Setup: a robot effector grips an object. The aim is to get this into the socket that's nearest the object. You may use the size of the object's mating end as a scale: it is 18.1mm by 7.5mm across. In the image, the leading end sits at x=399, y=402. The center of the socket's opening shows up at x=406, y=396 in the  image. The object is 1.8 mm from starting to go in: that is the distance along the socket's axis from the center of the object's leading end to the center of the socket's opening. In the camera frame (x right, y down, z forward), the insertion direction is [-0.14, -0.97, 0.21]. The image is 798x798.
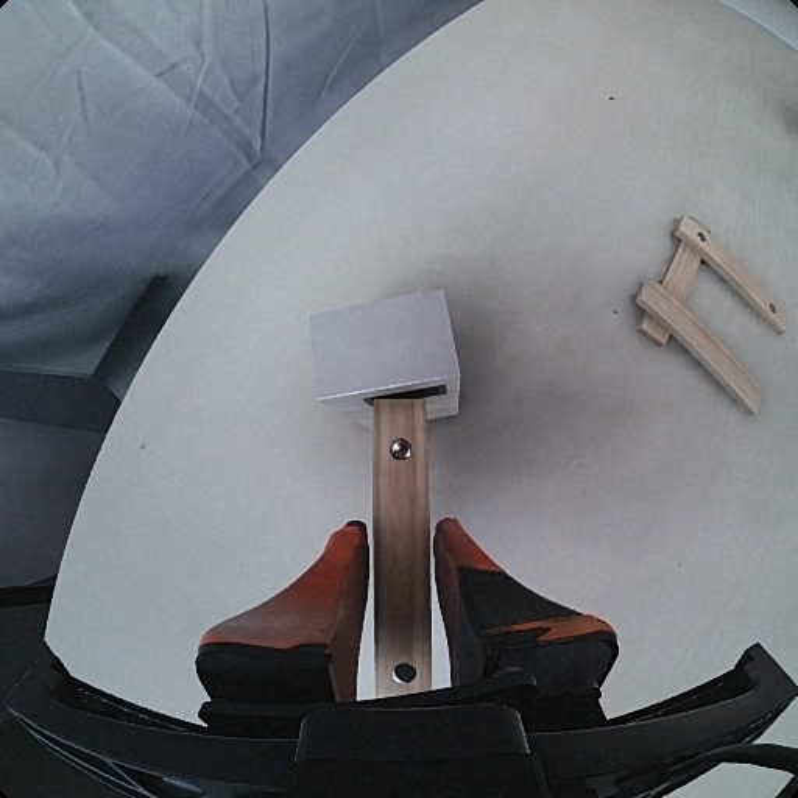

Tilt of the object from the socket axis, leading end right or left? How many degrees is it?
Right, 7°
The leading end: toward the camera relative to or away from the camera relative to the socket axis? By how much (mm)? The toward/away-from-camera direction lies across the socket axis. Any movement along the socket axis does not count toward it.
Can't tell exactly from this view: somewhere between 4.0 mm toward and 7.0 mm away. I'd look again from closer, or from another side.
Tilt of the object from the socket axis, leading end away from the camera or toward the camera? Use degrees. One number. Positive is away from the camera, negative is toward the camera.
9
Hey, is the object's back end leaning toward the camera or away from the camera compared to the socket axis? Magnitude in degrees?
Toward, 9°
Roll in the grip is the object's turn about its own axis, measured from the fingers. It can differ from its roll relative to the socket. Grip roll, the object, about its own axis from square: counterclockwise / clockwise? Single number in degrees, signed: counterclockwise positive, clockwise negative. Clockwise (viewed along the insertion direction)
-2
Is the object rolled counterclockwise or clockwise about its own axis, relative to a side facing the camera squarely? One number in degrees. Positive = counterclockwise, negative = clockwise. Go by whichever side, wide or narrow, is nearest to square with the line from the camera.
-3
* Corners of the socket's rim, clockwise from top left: x=369, y=398, x=438, y=386, x=440, y=394, x=377, y=404
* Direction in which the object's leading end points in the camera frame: [-0.01, -0.93, 0.36]
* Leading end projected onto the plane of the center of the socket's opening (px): x=398, y=397
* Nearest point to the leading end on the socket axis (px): x=406, y=400
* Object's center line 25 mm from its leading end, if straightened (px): x=409, y=472
